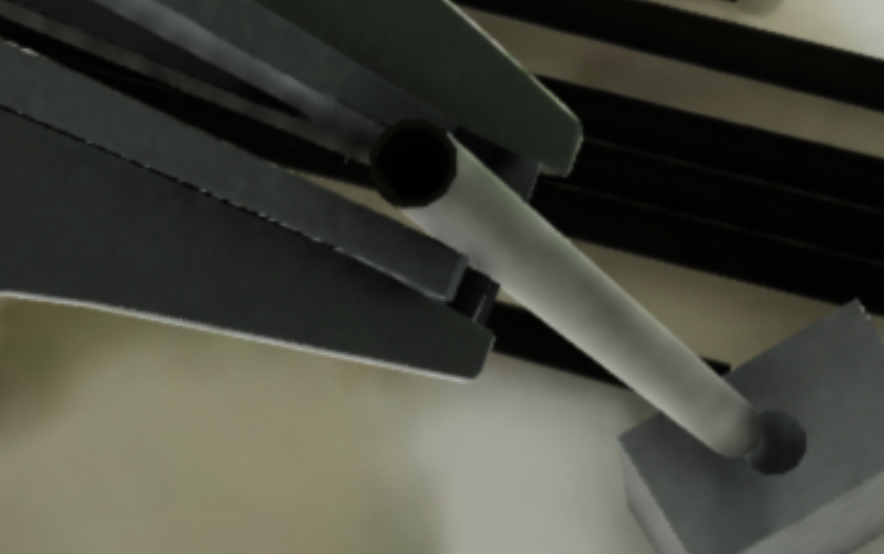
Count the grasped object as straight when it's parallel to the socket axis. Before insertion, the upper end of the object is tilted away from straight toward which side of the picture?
Left

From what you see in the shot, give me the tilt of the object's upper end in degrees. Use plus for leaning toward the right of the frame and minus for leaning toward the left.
-7.0°

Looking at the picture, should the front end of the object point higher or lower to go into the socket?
lower

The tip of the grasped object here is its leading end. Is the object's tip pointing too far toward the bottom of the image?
No

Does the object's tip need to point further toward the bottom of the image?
Yes

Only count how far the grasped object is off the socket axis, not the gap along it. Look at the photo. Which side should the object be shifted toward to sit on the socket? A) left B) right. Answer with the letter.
B

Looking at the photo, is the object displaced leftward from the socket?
Yes
